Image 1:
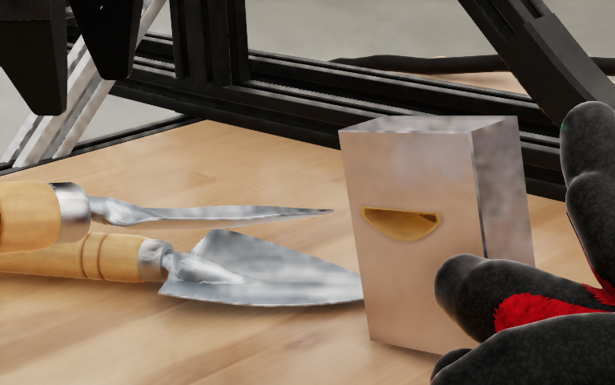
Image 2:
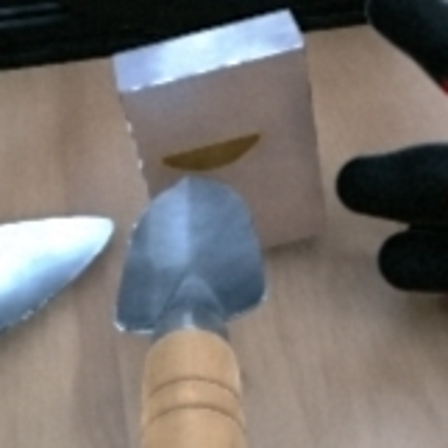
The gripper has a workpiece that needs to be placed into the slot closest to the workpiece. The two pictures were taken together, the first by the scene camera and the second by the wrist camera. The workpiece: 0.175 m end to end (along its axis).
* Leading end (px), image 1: (332, 210)
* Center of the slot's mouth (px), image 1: (400, 225)
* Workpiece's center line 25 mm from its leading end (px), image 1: (259, 216)
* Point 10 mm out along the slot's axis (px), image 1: (376, 234)
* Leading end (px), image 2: (189, 176)
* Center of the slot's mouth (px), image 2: (212, 157)
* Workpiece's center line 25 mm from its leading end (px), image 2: (190, 221)
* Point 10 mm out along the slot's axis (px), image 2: (218, 177)
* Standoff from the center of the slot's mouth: 1.79 cm
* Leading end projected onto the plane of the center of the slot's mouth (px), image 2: (179, 139)
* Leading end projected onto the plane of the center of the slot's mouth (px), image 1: (376, 194)
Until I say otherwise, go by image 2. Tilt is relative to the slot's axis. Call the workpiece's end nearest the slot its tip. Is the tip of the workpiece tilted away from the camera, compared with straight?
Yes
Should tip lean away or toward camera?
toward
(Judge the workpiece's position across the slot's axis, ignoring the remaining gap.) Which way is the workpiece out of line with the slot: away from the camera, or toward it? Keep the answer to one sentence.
It is out of line toward the camera.
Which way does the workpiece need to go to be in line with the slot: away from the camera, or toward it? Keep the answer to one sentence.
It needs to go away from the camera.
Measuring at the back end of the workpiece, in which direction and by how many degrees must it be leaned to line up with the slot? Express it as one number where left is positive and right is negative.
-5°
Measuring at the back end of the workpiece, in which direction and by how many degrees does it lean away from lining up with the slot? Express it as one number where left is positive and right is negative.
+5°
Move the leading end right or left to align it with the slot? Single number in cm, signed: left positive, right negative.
-0.76
